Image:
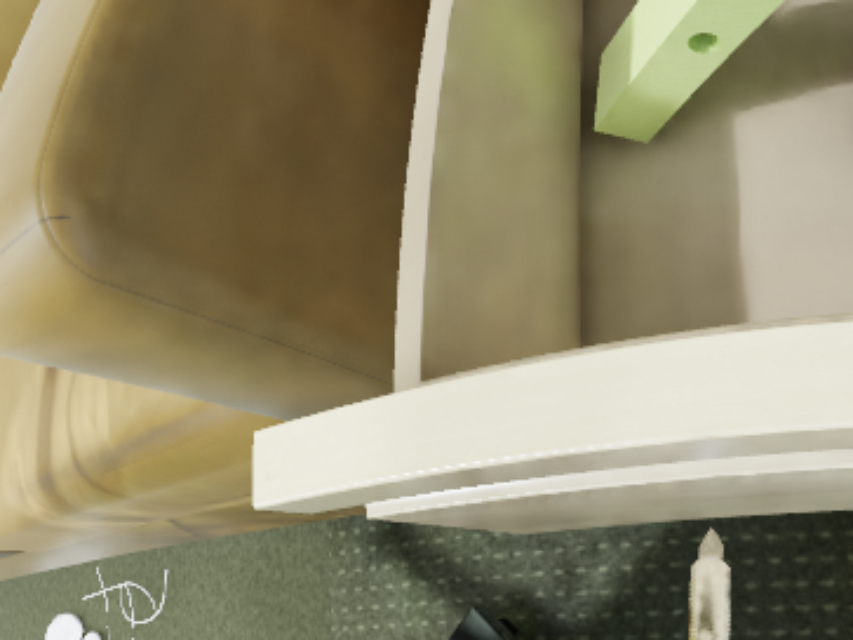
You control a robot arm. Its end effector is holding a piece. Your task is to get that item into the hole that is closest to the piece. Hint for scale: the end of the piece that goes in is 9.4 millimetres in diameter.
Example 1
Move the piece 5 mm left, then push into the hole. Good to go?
No. Tilt the piece's back end 29.4 degrees away from the camera, pivoting on its leading end. Then make that move, and slide it straight in.

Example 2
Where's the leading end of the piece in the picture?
[711, 529]

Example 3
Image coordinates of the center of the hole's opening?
[704, 43]

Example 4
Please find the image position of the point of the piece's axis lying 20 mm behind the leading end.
[709, 600]

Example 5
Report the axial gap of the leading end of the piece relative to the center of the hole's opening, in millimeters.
150 mm

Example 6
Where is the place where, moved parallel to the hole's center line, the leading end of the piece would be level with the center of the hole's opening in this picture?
[721, 42]

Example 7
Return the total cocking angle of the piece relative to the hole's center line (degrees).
29.4 degrees
